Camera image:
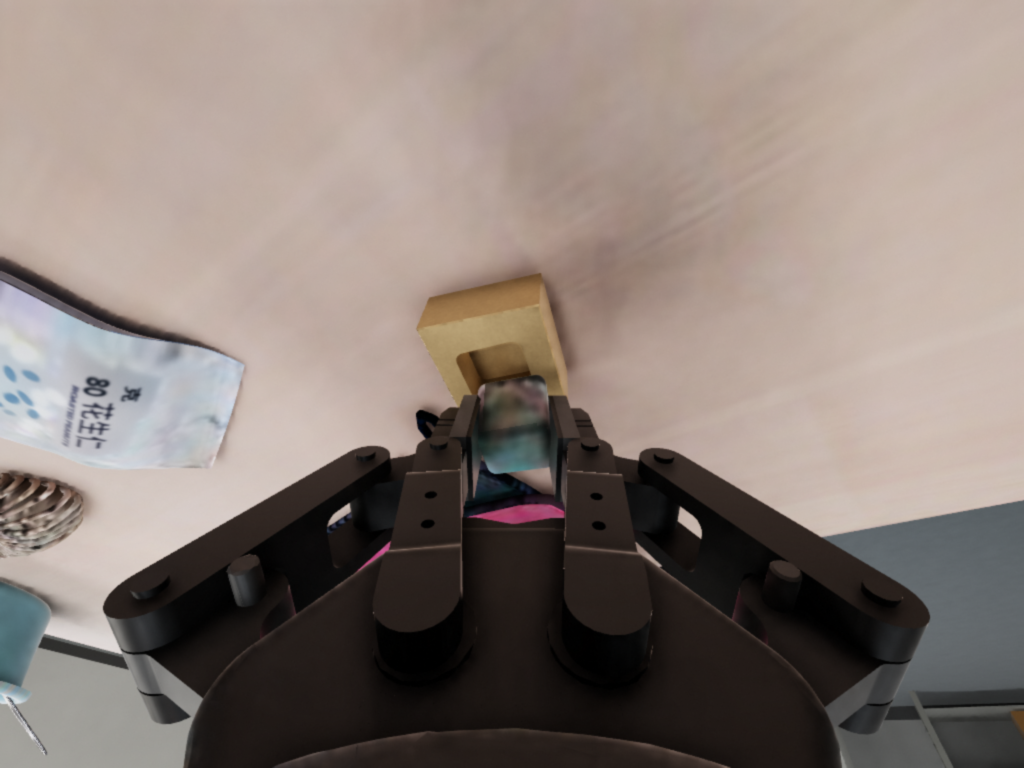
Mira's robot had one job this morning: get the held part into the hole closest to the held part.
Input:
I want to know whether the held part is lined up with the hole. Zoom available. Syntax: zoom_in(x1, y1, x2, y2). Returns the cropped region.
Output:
zoom_in(400, 280, 620, 500)
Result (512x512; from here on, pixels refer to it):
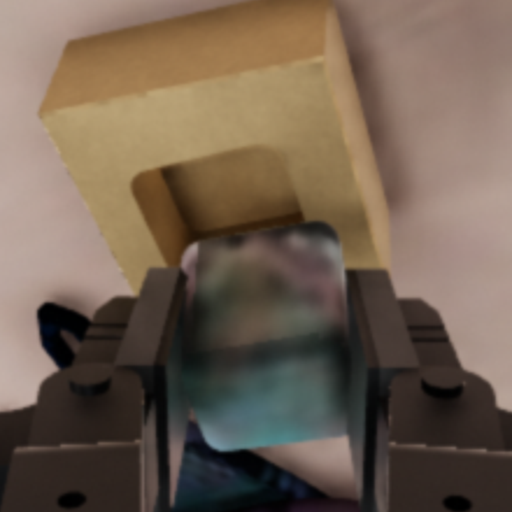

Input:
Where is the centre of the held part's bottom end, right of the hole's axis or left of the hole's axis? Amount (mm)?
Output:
9.2 mm right

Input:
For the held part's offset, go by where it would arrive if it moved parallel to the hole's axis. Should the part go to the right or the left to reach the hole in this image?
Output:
The left

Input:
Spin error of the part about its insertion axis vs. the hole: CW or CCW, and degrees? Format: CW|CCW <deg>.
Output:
CW 5.3

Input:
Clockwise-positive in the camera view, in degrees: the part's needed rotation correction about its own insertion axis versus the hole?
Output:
-5.3°

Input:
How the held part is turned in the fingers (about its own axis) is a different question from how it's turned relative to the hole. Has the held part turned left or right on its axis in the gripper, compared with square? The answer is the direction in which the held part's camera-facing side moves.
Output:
left

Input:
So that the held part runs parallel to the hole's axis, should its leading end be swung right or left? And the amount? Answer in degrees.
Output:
3.9 deg right
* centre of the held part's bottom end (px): (270, 277)
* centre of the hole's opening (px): (223, 219)
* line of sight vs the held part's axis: 47.0 deg
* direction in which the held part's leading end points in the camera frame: [0.01, -0.71, 0.71]
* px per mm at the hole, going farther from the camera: 4.2
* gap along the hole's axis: 13.0 mm
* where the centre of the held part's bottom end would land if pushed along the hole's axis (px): (275, 225)
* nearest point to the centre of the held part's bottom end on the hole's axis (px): (215, 272)
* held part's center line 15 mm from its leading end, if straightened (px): (263, 346)
